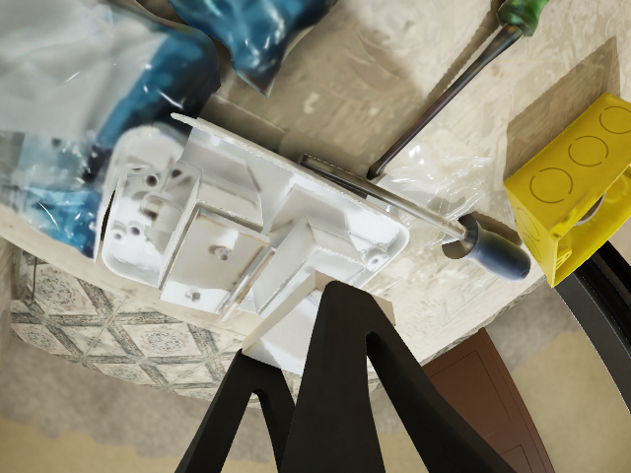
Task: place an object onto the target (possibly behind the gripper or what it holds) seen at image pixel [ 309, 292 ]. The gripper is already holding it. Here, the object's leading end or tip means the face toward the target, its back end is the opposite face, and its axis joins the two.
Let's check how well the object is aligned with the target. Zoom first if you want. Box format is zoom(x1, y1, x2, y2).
zoom(80, 90, 430, 440)
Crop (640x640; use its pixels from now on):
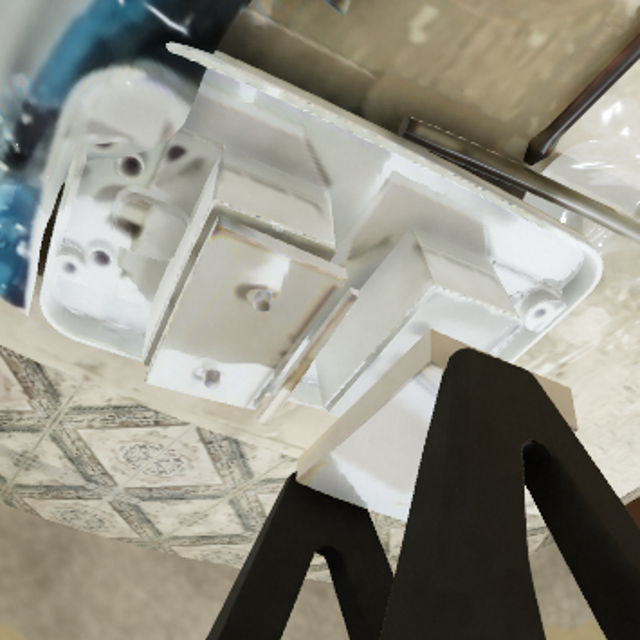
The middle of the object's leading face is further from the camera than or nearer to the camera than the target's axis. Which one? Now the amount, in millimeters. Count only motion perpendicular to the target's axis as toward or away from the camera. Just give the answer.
nearer, 16 mm
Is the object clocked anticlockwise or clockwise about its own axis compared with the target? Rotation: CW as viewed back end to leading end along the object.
anticlockwise
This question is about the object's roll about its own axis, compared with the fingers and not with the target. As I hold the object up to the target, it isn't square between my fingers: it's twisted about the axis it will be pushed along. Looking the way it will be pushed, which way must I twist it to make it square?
Clockwise
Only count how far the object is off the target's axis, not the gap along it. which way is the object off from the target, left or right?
left
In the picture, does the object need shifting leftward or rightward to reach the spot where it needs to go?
It needs shifting rightward.
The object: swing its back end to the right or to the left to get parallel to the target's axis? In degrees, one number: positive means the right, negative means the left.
12
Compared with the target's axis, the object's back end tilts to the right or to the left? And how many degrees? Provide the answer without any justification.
left, 12°
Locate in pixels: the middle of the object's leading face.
[422, 429]
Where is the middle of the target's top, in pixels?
[420, 370]
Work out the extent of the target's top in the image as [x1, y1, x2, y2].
[325, 285, 525, 432]
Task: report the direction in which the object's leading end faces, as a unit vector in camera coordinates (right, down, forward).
[0.00, -0.67, 0.74]
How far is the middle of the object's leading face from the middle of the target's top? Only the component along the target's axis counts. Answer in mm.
24 mm
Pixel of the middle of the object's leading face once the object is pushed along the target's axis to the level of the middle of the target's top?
[398, 327]
